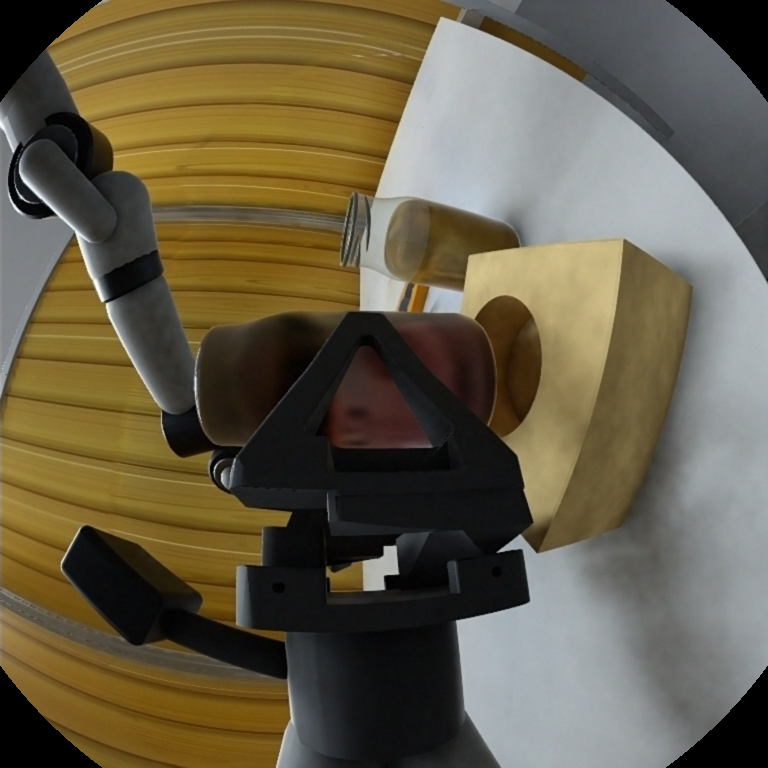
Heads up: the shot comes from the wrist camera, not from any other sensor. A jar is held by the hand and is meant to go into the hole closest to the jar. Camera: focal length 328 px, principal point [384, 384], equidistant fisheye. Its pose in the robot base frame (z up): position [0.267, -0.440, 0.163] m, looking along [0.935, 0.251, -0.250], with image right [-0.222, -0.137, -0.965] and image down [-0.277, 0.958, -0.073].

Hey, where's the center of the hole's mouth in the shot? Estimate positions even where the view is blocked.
[494, 366]
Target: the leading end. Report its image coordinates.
[469, 379]
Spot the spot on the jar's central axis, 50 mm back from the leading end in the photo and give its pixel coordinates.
[367, 382]
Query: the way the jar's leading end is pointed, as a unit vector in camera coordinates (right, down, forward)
[0.98, -0.02, 0.19]
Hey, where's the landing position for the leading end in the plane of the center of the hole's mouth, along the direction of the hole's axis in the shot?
[479, 380]
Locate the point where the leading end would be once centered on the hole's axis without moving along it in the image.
[484, 365]
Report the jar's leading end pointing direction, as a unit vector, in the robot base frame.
[-0.03, -0.11, -0.99]
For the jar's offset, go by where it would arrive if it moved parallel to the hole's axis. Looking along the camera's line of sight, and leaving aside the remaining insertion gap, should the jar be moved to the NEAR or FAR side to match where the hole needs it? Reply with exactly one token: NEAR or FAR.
NEAR
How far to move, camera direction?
12.1 mm toward the camera.
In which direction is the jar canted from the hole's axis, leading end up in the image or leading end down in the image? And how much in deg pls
up, 6 degrees
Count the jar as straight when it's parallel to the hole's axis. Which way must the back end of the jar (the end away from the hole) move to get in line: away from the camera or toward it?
Toward it
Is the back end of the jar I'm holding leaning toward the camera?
No.
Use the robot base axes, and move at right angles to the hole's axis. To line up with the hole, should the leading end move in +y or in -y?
-y
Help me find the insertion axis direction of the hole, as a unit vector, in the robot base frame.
[0.00, 0.00, -1.00]
